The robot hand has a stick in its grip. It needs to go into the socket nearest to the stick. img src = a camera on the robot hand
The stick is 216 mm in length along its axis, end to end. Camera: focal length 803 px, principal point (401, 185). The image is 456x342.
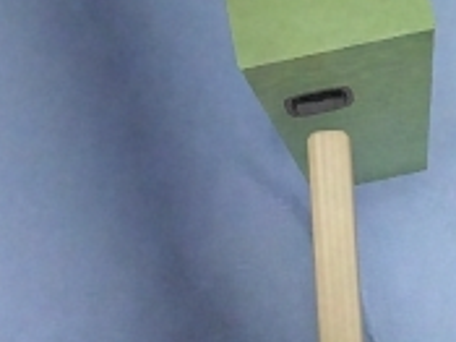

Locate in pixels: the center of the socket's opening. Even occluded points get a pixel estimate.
(319, 102)

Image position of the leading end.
(328, 134)

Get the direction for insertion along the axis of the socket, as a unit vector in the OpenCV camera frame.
[-0.21, -0.95, 0.22]

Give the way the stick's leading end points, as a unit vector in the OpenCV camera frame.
[-0.07, -0.99, 0.16]

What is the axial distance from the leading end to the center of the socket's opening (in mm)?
6.5 mm

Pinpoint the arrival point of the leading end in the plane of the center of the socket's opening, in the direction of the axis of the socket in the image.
(320, 94)

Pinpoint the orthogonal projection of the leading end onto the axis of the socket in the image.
(327, 141)

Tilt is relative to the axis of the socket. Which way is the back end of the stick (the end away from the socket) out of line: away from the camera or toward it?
Away from the camera

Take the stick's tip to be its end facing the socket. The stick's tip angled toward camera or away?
toward

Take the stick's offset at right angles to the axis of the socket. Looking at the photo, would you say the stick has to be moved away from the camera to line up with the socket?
Yes
